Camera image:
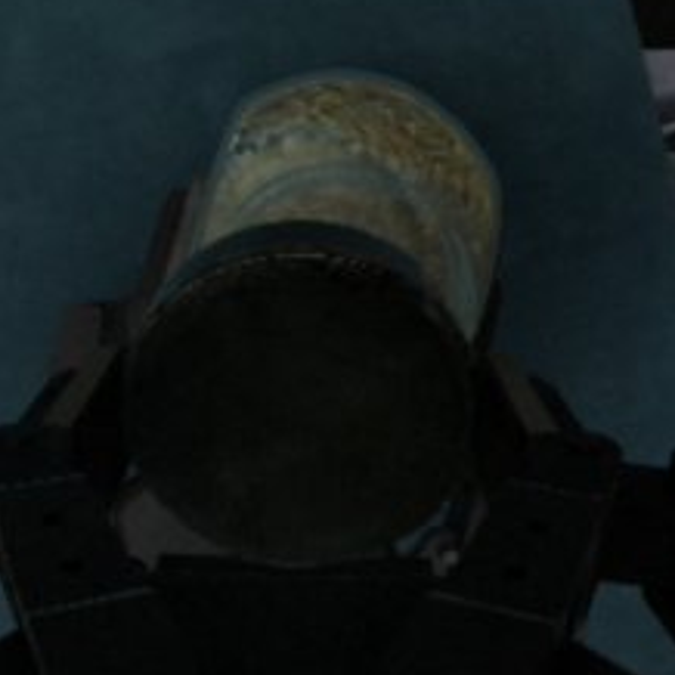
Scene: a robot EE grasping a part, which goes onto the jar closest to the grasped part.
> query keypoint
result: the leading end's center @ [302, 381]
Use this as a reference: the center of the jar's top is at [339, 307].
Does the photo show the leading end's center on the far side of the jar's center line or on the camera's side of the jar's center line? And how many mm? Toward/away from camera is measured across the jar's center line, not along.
7.5 mm to the far side
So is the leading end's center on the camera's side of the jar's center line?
No
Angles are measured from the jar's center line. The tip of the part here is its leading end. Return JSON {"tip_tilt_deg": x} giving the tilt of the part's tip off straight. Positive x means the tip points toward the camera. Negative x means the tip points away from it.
{"tip_tilt_deg": 4.6}
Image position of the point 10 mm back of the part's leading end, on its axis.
[301, 405]
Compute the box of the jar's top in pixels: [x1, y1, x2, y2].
[202, 170, 476, 432]
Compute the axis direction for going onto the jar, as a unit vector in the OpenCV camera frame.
[-0.03, -0.18, 0.98]
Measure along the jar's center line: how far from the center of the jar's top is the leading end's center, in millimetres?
22.7 mm
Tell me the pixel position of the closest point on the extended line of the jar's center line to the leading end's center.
[343, 343]
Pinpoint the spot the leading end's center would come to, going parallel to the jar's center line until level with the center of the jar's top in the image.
[304, 341]
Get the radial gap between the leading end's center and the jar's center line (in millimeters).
11.0
